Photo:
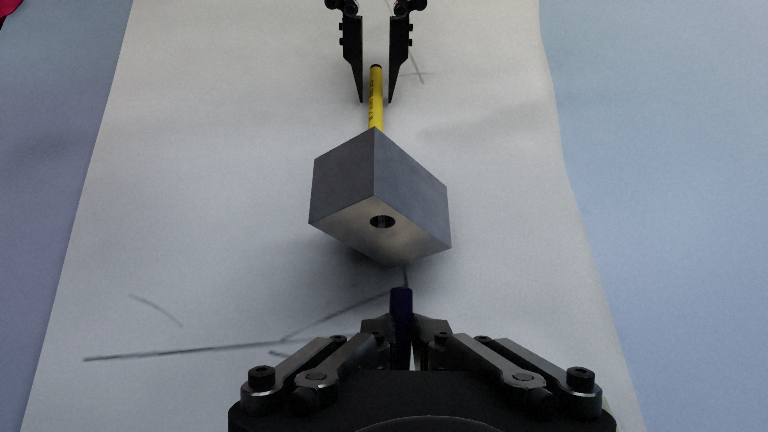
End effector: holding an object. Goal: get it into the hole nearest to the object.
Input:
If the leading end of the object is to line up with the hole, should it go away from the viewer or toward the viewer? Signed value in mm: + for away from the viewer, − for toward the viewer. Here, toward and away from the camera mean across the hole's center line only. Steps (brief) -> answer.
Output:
Leading end at (401, 289), hole at (382, 221)
Gap along the axis ≈ 34.1 mm
Pushed straight in, it lands at (399, 227)
Its miss has a component of 5.8 px away from the viewer
Scale that way ≈ 0.99 px/mm
Offset = 5.8 / 0.99 = 5.9 mm
So: -5.9
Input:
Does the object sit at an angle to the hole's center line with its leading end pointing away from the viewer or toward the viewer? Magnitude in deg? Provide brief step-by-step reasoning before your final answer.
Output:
If it were straight, the object would be seen about 68° from end-on
It's seen about 78° from end-on
Its tail end leans 78 - 68 = 10° away from the viewer, so its leading end points toward the viewer
So: toward, 10°
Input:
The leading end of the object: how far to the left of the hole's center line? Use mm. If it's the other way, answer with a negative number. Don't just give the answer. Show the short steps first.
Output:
Leading end at (401, 289), hole at (382, 221)
Gap along the axis ≈ 34.1 mm
Pushed straight in, it lands at (399, 227)
Its miss has a component of 17.3 px to the right
Scale that way ≈ 1.96 px/mm
Offset = 17.3 / 1.96 = 8.8 mm
So: -8.8
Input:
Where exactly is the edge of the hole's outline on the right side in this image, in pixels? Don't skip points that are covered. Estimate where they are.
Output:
(395, 221)
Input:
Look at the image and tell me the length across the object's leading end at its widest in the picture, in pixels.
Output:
23 px
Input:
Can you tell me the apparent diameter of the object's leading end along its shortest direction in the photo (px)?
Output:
5 px
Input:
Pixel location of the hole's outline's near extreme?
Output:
(382, 215)
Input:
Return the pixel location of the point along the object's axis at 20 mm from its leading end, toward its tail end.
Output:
(400, 332)
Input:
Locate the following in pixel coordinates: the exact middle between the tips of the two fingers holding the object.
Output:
(400, 318)
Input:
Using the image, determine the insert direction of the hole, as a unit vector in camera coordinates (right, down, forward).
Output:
[0.00, -0.85, 0.52]
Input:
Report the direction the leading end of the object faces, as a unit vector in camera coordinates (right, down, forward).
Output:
[0.02, -0.93, 0.35]
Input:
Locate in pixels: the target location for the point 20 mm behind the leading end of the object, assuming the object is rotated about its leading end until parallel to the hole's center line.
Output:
(402, 330)
